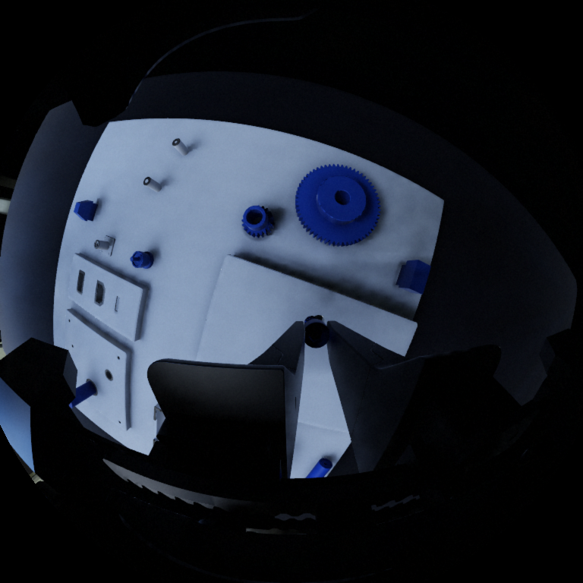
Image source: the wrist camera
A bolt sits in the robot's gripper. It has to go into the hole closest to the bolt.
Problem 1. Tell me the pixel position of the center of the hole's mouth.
[318, 321]

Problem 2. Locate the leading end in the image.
[311, 322]

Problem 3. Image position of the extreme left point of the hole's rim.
[311, 321]

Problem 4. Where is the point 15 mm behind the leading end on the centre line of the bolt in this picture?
[313, 328]

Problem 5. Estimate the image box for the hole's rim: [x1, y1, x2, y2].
[311, 315, 325, 328]

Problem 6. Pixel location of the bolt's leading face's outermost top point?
[311, 315]

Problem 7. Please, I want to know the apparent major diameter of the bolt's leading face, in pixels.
14

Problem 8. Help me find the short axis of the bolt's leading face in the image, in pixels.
13

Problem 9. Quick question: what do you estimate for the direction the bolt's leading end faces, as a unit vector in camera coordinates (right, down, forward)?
[0.00, -0.08, 1.00]

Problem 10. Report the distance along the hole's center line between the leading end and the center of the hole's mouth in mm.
Hard to tell when looking along the axis: about 12 to 28 mm. A look from the side would help.

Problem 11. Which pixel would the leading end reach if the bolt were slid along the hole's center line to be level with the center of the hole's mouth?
[309, 316]

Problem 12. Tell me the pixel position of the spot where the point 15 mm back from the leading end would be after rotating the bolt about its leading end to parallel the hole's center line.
[313, 328]

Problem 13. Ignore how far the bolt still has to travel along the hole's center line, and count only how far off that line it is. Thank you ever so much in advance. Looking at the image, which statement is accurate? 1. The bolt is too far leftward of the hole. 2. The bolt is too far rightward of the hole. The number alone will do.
1

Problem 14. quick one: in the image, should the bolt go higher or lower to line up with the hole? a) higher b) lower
b

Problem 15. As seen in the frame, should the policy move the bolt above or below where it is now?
Below

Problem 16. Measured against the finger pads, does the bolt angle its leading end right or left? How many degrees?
0 deg

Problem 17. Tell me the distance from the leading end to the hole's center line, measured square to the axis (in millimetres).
7.2
